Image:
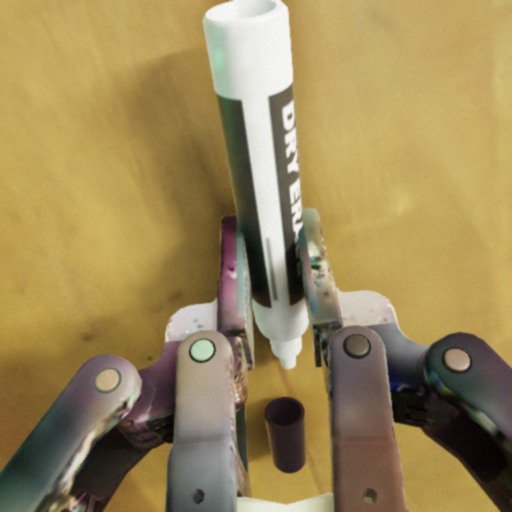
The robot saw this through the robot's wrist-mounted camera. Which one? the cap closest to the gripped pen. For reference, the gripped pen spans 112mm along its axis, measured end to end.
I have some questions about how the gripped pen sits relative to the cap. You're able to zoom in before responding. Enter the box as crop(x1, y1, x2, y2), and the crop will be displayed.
crop(200, 270, 410, 480)
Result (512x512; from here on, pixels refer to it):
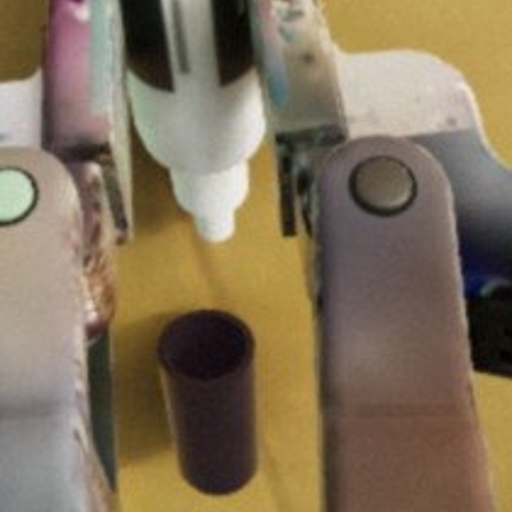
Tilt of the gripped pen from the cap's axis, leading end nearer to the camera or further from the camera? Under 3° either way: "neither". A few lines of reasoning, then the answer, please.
Leading end at (216,227)
30 mm back along its center line: (197,74)
If it were straight, that would be at (198,52)
The difference has a component of 20.1 px nearer to the camera
At about 4.79 px/mm, that's 20.1 / 4.79 = 4.2 mm
Its rear end leans asin(4.2 / 30) = 8° that way, so its leading end points further from the camera
So: Further
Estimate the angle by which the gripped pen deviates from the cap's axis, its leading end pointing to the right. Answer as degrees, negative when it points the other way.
1
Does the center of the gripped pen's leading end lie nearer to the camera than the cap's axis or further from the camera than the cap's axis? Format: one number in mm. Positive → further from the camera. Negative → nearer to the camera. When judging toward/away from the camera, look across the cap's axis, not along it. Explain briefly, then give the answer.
Leading end at (216,227), cap at (205,346)
Gap along the axis ≈ 21.3 mm
Pushed straight in, it lands at (226,333)
Its miss has a component of 11.6 px further from the camera
Scale that way ≈ 5.34 px/mm
Offset = 11.6 / 5.34 = 2.2 mm
So: 2.2
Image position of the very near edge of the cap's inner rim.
(208,379)
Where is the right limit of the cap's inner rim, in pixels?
(246,343)
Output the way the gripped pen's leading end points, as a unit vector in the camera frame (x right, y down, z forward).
[0.12, 0.76, 0.64]
